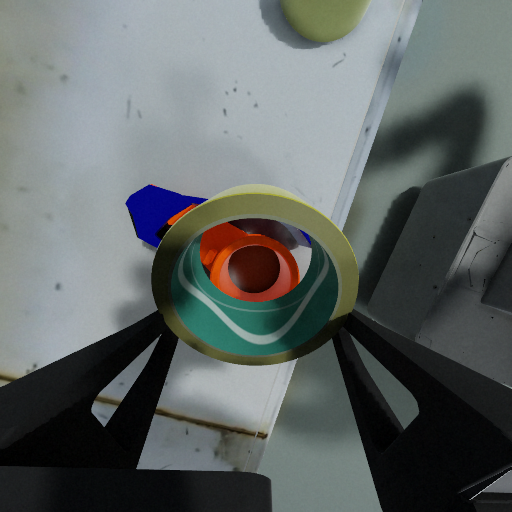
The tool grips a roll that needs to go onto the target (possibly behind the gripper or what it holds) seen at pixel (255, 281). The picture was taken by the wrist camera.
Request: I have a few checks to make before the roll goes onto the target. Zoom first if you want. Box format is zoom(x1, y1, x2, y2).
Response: zoom(120, 120, 390, 390)
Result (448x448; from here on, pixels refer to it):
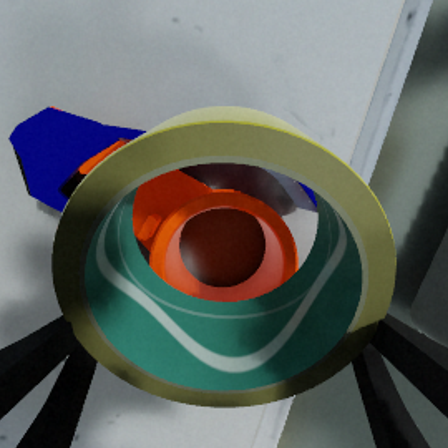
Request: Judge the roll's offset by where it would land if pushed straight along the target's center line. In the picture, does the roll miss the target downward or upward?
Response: It misses upward in the picture.
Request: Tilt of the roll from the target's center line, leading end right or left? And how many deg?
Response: 2° right
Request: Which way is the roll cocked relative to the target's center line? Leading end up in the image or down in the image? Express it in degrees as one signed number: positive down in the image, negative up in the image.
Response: -18
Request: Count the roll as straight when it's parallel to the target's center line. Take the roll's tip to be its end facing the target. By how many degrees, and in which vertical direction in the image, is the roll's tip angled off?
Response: 18° up
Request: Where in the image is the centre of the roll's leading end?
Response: (224, 228)
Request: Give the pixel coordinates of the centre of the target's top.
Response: (224, 267)
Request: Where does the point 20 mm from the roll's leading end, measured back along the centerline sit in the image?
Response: (224, 252)
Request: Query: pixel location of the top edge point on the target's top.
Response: (224, 192)
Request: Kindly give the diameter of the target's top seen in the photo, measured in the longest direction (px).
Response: 148
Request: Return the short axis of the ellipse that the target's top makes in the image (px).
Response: 144
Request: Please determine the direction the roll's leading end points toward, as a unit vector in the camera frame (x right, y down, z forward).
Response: [0.01, -0.42, 0.91]
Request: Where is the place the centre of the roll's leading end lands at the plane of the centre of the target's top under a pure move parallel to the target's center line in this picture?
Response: (223, 221)
